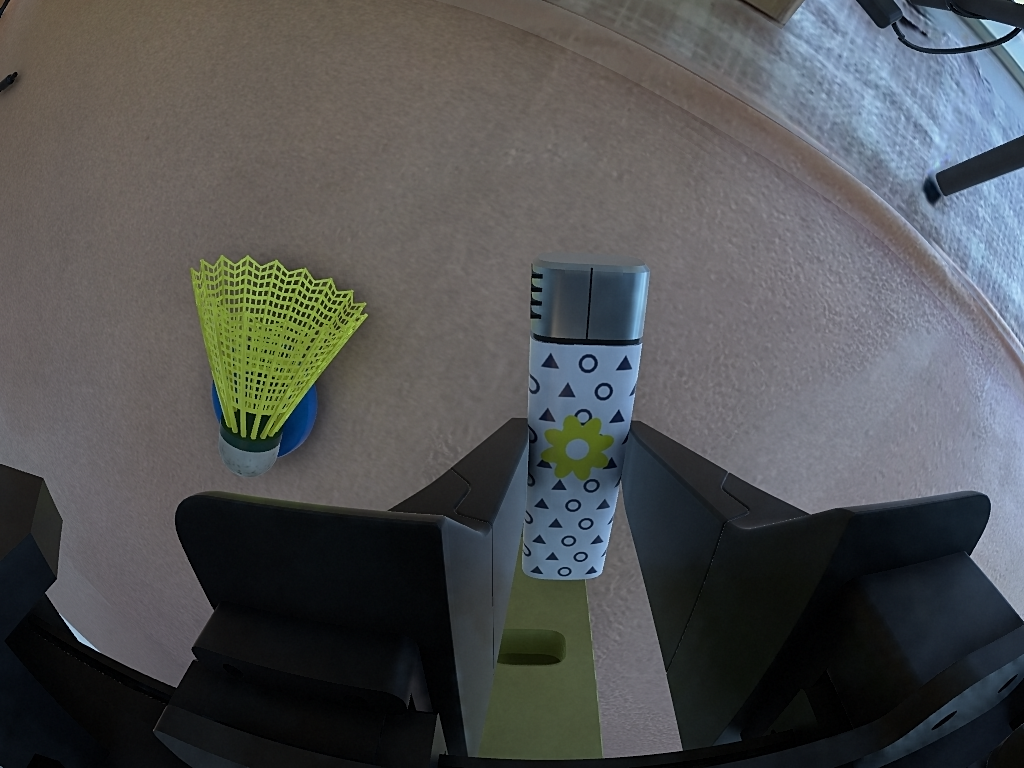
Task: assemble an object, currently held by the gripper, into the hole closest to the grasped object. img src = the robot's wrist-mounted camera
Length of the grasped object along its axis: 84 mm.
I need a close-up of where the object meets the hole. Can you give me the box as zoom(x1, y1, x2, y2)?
zoom(360, 220, 810, 670)
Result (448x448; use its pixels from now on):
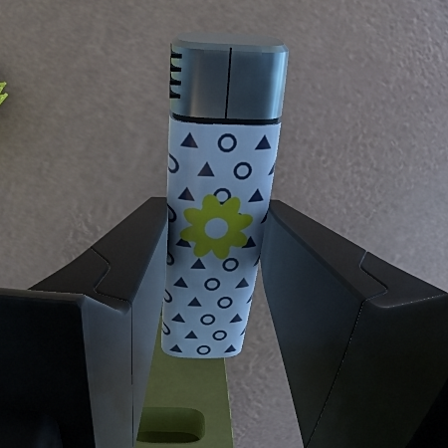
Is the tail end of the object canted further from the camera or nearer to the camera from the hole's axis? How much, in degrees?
0°
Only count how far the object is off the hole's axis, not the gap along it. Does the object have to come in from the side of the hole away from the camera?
Yes
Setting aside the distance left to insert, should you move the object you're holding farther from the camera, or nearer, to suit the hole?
Nearer
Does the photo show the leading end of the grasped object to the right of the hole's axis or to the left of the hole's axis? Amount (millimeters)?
8.2 mm right
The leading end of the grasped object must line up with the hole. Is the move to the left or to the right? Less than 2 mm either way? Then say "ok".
left
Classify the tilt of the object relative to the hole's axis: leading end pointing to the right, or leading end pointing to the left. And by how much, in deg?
0°
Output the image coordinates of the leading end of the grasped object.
[201, 344]
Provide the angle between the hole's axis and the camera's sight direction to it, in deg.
31
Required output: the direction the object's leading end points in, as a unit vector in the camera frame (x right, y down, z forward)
[-0.01, 0.89, 0.46]
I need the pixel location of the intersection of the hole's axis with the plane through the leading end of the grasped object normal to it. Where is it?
[168, 377]
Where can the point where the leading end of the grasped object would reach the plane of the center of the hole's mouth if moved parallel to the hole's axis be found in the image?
[195, 394]
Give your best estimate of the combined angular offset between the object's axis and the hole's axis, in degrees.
0
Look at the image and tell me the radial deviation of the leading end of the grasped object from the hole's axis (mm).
15.1
